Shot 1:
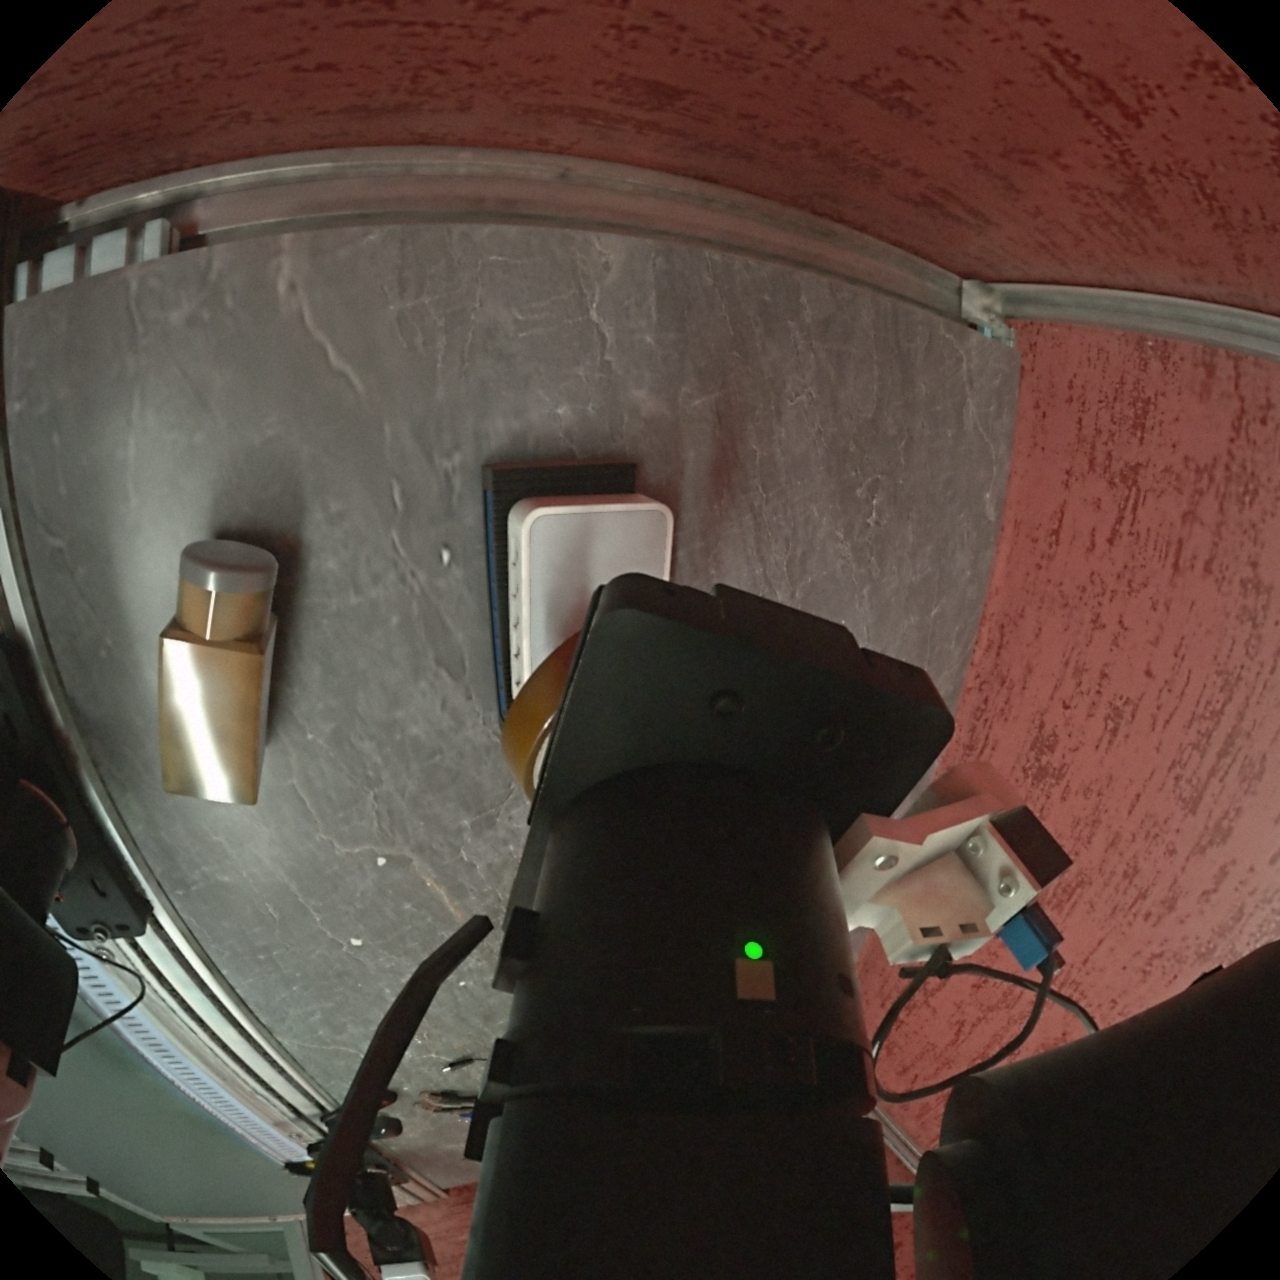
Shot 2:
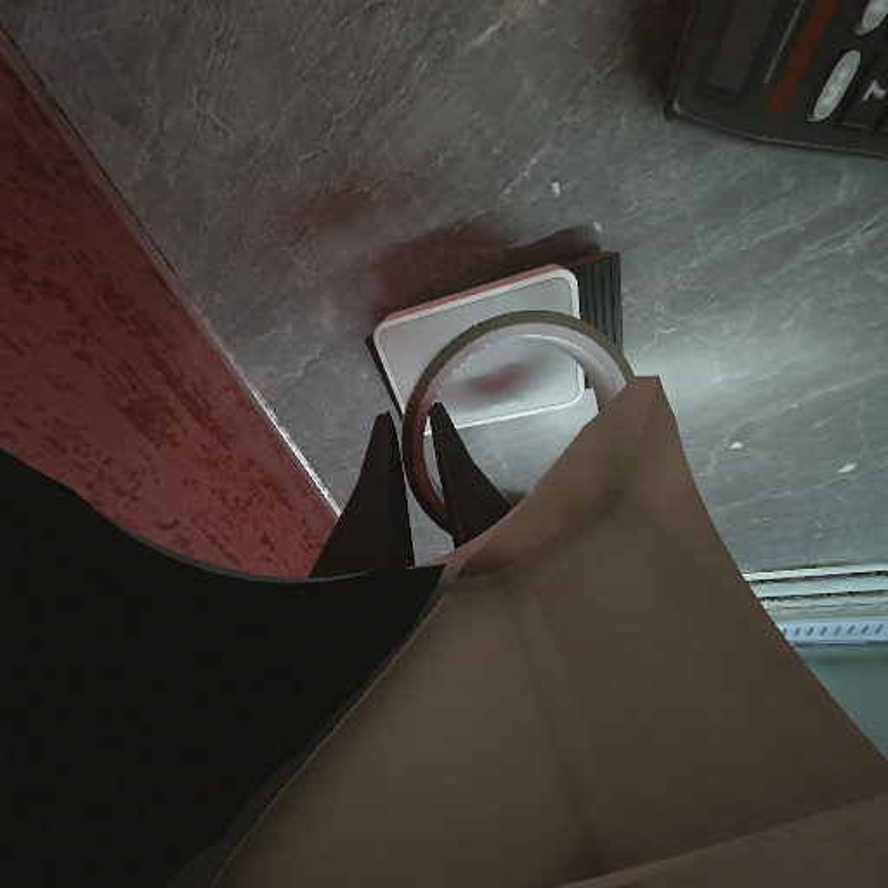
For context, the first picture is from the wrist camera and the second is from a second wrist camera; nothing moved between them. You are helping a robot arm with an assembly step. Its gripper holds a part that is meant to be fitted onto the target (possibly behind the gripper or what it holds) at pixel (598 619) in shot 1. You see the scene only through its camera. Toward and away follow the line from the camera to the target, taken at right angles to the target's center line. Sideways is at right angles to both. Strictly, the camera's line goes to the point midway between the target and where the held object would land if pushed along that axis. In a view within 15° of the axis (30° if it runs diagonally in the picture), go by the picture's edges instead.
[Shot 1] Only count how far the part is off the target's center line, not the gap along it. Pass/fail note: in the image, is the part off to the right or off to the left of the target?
Off to the left

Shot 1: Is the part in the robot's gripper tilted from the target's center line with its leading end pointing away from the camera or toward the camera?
toward

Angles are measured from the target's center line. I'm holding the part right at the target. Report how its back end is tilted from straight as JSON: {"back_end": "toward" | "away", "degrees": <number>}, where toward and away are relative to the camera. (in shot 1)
{"back_end": "away", "degrees": 22}
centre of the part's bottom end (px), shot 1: (610, 698)
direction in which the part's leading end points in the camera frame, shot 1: [-0.59, -0.61, 0.53]
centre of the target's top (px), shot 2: (479, 366)
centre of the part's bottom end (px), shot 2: (512, 433)
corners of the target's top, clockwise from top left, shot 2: (366, 326), (577, 261), (586, 404), (411, 438)
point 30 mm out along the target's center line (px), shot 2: (477, 389)
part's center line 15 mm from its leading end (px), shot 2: (525, 443)
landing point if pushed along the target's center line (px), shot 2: (506, 387)
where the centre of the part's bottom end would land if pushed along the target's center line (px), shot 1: (566, 648)
